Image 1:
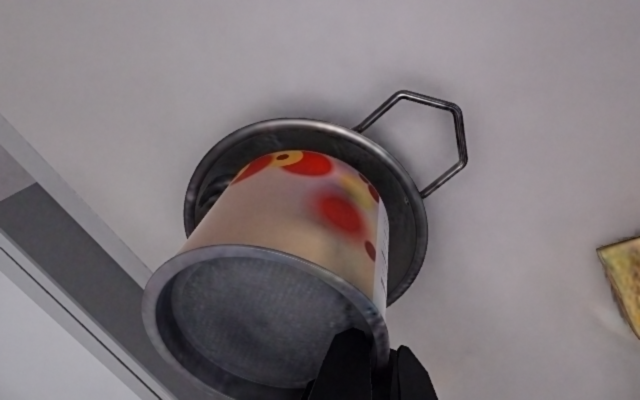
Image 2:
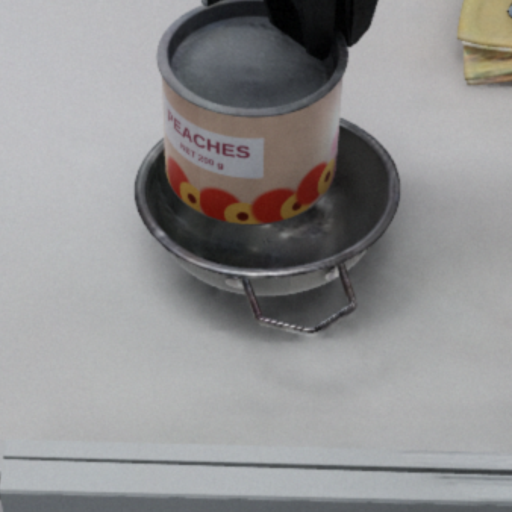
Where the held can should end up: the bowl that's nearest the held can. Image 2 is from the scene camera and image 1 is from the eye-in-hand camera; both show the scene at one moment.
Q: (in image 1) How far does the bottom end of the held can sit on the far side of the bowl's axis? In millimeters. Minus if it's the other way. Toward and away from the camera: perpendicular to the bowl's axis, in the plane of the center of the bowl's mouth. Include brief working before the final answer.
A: Image 1: leading end at x=304, y=225, bowl at x=301, y=238
Image 2: leading end at x=250, y=165, bowl at x=266, y=184
Let g be the gap along the axis, d the offset away from image 1's camera, and s the offset to the right in image 1
s ≈ -0.2 mm
In image 1 it looks -5.3 mm out along the axis: 0.58 g + 0.81 d = -5.3
In image 2 it looks 7.2 mm out along the axis: 0.76 g - 0.5 d + 0.42 s = 7.2
Solving: g = 3.6 mm, d = -9.1 mm
Answer: -9.1

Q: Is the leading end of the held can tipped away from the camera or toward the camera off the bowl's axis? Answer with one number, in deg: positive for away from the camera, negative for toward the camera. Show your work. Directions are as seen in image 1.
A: Leading end at x=304, y=225
50 mm back along its center line: x=268, y=329
If it were straight, that would be at x=274, y=322
The difference has a component of 8.7 px away from the camera
At about 2.56 px/mm, that's 8.7 / 2.56 = 3.4 mm
Its rear end leans asin(3.4 / 50) = 4° that way, so its leading end points toward the camera
Answer: -4

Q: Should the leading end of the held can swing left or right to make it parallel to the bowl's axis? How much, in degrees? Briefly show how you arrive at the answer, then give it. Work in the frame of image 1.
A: Leading end at x=304, y=225
50 mm back along its center line: x=268, y=329
If it were straight, that would be at x=274, y=322
The difference has a component of 4.0 px left
At about 3.65 px/mm, that's 4.0 / 3.65 = 1.1 mm
Its rear end leans asin(1.1 / 50) = 1° that way, so its leading end points right
Answer: 1° left
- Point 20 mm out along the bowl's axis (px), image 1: x=291, y=269
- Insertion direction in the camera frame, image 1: [0.13, -0.47, 0.87]
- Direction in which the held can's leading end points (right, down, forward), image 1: [0.17, -0.52, 0.84]
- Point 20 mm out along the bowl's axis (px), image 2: x=266, y=143
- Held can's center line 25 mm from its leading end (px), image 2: x=251, y=116
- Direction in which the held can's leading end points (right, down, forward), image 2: [0.07, 0.69, 0.72]
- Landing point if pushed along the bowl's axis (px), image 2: x=250, y=172
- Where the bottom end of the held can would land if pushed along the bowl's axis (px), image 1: x=306, y=220

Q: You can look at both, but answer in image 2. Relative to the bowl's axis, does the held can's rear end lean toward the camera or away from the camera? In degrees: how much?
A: 4° toward
